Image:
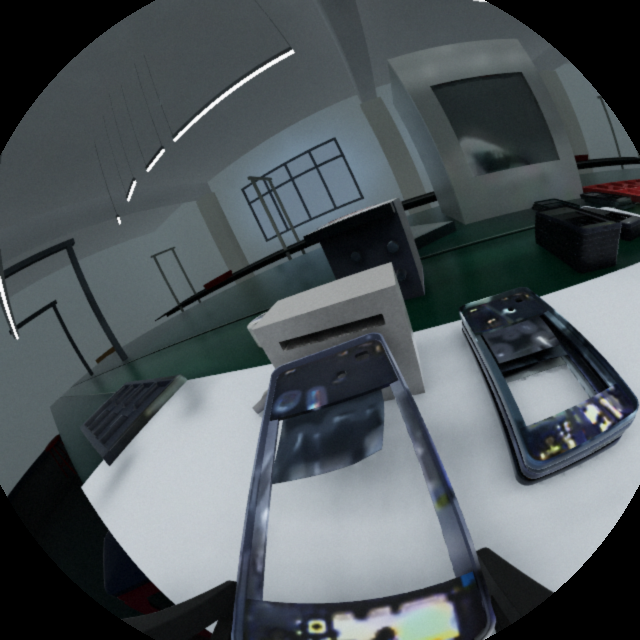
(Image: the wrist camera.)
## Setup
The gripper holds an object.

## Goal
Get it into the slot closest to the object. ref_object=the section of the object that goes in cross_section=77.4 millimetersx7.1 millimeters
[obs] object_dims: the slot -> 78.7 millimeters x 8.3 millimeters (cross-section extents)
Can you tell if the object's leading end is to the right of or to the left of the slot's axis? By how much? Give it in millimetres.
Right, 2.7 mm

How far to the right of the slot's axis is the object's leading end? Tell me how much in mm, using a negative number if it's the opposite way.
2.7

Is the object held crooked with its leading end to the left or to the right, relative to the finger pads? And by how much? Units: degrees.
Left, 0.5°

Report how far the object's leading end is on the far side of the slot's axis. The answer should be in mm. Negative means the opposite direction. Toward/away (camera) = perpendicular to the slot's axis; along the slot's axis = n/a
8.3

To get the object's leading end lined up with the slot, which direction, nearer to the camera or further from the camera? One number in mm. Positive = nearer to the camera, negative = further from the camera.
8.3

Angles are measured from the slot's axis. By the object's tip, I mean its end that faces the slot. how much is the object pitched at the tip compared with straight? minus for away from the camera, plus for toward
-6.8°

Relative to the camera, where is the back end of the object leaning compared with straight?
Toward the camera

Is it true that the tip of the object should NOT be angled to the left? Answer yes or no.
yes

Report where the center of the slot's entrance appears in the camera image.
(328, 334)

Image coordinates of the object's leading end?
(325, 353)

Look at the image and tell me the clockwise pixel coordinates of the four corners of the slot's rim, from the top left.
(278, 342), (382, 313), (386, 324), (283, 351)

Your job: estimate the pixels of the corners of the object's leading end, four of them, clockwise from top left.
(277, 365), (373, 331), (375, 339), (282, 373)

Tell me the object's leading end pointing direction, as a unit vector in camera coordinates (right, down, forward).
[-0.03, -0.43, 0.90]

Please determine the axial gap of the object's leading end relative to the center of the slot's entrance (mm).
10.6 mm

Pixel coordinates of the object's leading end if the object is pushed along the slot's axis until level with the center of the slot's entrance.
(328, 344)

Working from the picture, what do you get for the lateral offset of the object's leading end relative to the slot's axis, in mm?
8.7 mm

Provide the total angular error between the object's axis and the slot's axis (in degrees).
14.8°
